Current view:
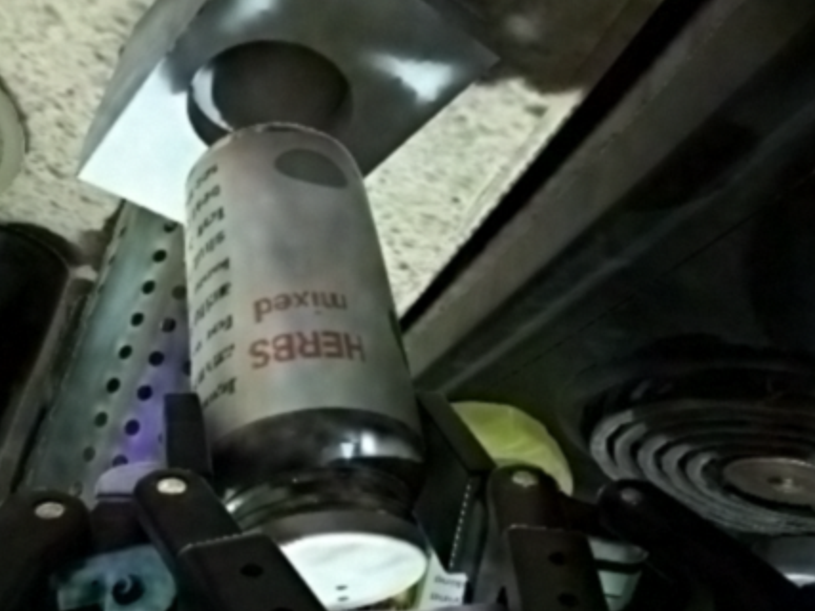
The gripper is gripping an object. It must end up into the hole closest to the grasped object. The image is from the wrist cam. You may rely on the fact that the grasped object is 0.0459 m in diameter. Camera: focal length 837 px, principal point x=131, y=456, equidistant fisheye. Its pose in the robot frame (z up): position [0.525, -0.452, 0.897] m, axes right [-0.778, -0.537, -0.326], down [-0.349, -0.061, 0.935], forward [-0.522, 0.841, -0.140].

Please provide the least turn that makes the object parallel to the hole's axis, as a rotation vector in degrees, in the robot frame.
[-5, 2, 1]
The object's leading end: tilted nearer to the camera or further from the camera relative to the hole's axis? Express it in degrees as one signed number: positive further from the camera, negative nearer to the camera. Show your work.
If it were straight, the object would be seen about 44° from end-on
It's seen about 42° from end-on
Its back end leans 44 - 42 = 2° nearer to the camera, so its leading end points further from the camera
=> 2
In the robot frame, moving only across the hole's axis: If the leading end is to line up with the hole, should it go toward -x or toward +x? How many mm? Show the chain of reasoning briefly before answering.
Move to the right ≈ 0.1 mm, along [-0.68, -0.67, -0.29]
Move further from the camera ≈ 0.1 mm, along [-0.73, 0.63, 0.27]
x: 0.1 × -0.68 + 0.1 × -0.73 = -0.1 mm
=> -x, 0.1 mm
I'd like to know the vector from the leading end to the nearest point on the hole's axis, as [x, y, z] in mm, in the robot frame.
[-0.1, 0.0, 0.0]
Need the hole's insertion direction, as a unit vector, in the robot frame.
[0.00, 0.39, -0.92]
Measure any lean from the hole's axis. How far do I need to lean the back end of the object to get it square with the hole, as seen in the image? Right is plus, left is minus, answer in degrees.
-5°
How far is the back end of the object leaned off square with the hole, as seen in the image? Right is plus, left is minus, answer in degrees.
5°
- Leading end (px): x=272, y=186
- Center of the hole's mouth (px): x=270, y=107
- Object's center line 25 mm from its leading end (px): x=283, y=256
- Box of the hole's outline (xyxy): [186, 40, 353, 167]
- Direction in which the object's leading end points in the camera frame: [0.00, -0.87, 0.50]
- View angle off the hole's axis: 38°
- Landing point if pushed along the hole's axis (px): x=269, y=107
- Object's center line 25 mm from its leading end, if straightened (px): x=273, y=259
